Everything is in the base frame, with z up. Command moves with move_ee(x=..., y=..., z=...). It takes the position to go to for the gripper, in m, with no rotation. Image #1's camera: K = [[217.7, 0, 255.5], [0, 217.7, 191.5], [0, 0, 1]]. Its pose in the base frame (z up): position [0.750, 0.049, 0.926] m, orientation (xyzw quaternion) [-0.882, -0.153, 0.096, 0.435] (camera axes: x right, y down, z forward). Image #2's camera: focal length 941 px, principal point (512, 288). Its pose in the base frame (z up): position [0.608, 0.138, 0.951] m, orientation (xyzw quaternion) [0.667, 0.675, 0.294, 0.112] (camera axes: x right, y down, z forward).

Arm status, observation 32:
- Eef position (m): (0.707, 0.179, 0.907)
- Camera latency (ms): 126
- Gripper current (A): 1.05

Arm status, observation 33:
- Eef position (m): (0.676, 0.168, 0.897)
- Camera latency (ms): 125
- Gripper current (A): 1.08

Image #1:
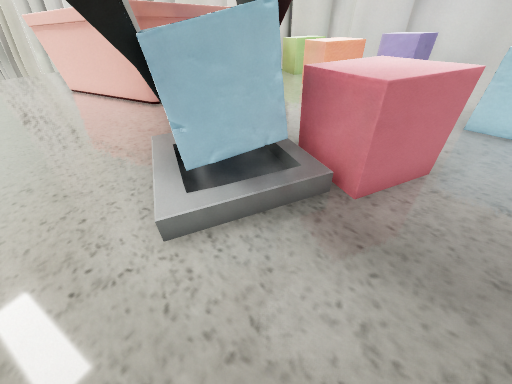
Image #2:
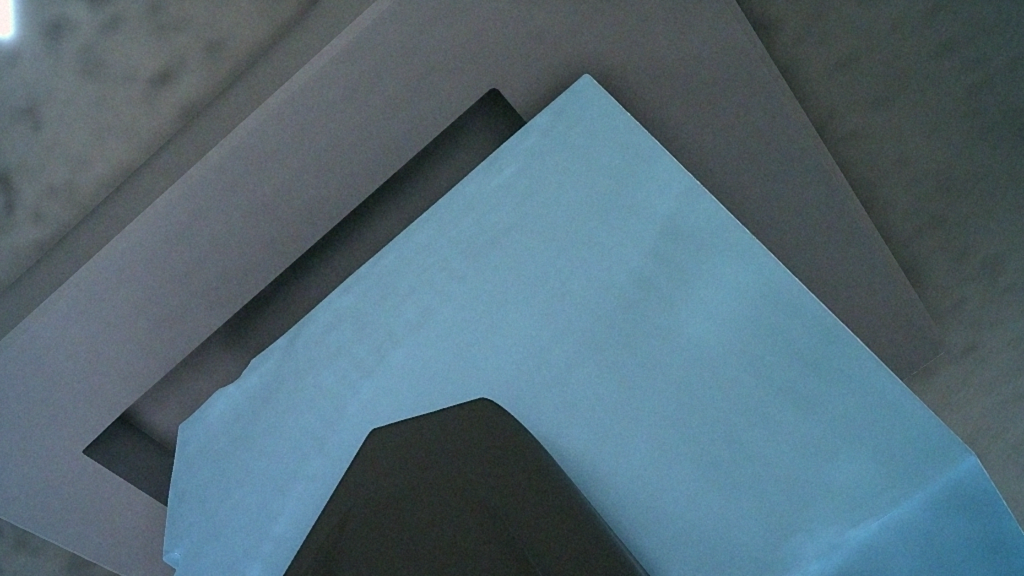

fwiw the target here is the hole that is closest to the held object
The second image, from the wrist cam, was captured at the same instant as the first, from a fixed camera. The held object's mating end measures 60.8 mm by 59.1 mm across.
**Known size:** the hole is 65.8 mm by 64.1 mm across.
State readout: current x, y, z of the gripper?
(0.676, 0.168, 0.897)
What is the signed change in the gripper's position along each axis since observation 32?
(-0.031, -0.011, -0.010)
